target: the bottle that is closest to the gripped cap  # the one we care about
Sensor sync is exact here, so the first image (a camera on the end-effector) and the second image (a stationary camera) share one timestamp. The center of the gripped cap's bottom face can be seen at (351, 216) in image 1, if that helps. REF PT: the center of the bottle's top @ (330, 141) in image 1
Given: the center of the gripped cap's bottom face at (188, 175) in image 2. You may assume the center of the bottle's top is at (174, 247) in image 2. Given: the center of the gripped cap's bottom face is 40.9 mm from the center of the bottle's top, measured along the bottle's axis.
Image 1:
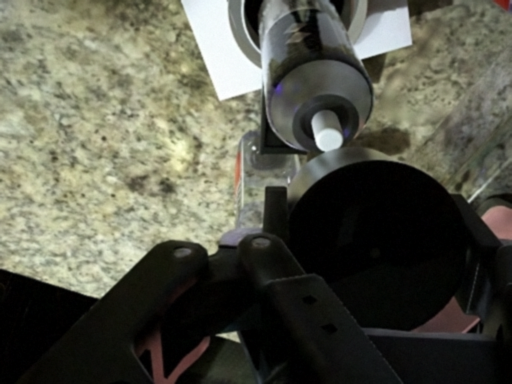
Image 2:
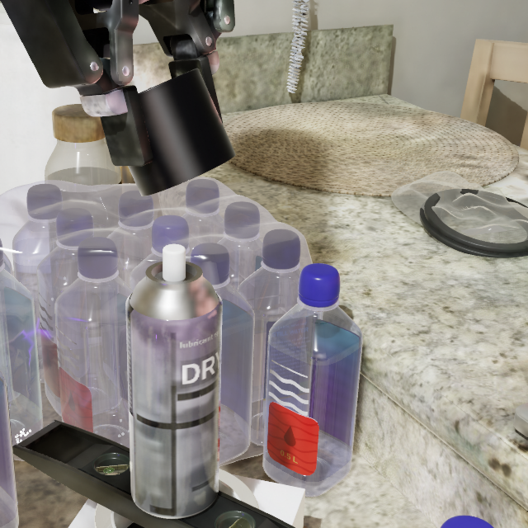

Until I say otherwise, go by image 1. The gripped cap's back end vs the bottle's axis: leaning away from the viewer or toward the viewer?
toward
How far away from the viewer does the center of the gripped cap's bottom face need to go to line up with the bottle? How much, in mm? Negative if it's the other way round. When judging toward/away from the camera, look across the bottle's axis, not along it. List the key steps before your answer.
Image 1: leading end at (351, 216), bottle at (330, 141)
Image 2: leading end at (188, 175), bottle at (174, 247)
Let g be the gap along the axis, d the offset away from image 1's camera, and s the offset to the right in image 1
s ≈ 0.1 mm
In image 1 it looks 28.7 mm out along the axis: 0.54 g + 0.84 d = 28.7
In image 2 it looks 36.4 mm out along the axis: 0.91 g - 0.13 d + 0.38 s = 36.4
Solving: g = 41.1 mm, d = 7.8 mm
=> -7.8
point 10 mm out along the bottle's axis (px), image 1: (333, 154)
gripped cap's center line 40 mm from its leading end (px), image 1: (370, 246)
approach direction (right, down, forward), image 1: [-0.03, -0.60, 0.80]
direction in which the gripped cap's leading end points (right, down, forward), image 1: [0.04, -0.17, 0.99]
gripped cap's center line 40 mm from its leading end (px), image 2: (155, 100)
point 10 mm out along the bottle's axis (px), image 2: (173, 230)
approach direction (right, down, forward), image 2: [-0.04, 0.91, 0.42]
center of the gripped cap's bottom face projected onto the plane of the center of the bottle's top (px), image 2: (188, 249)
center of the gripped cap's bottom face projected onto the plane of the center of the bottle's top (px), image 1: (334, 156)
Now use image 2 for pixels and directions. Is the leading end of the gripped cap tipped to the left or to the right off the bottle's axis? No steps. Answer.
right
